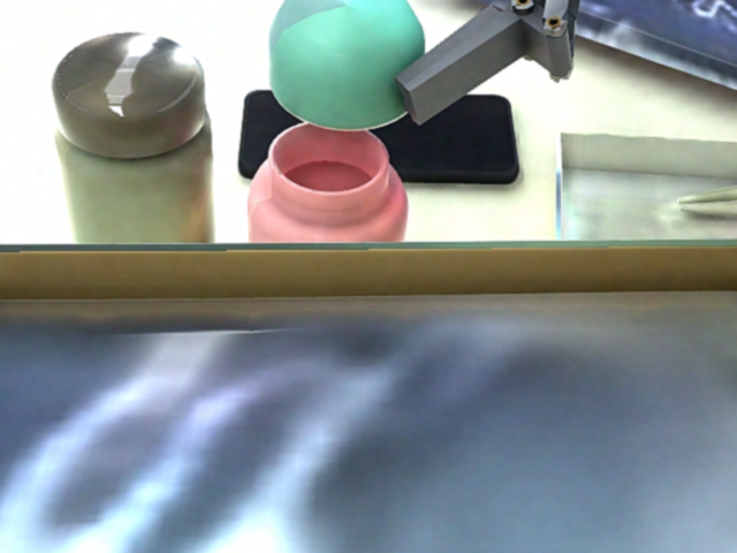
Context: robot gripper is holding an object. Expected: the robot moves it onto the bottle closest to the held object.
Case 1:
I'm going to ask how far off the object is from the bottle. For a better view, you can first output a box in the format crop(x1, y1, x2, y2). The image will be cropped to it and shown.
crop(160, 0, 520, 360)
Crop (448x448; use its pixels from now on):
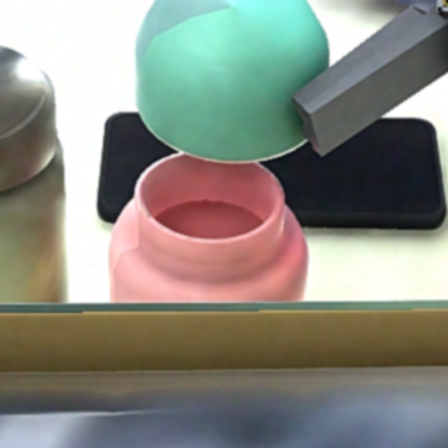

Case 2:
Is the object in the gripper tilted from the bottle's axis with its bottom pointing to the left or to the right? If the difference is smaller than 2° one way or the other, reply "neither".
neither

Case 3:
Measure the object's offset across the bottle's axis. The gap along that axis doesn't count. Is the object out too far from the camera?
Yes

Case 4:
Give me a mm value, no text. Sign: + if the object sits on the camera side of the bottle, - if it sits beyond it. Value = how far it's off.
-25.9

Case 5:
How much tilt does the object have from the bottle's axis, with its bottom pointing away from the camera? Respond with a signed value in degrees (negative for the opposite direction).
4

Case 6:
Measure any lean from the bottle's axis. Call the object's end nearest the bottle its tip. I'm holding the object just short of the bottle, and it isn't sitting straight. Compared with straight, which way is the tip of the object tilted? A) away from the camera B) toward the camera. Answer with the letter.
A

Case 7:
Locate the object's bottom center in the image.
(231, 99)

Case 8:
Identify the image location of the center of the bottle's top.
(209, 195)

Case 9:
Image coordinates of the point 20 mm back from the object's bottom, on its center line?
(231, 55)

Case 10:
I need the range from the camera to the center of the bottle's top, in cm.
63.2 cm

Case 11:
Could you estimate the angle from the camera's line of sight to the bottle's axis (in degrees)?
53

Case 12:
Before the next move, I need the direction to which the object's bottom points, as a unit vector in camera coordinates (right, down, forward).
[-0.02, 0.69, 0.72]

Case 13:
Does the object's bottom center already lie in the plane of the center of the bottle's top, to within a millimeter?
No

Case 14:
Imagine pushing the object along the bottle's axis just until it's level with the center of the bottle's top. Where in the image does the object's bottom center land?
(229, 154)

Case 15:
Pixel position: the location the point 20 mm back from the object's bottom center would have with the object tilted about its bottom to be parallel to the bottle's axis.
(232, 53)
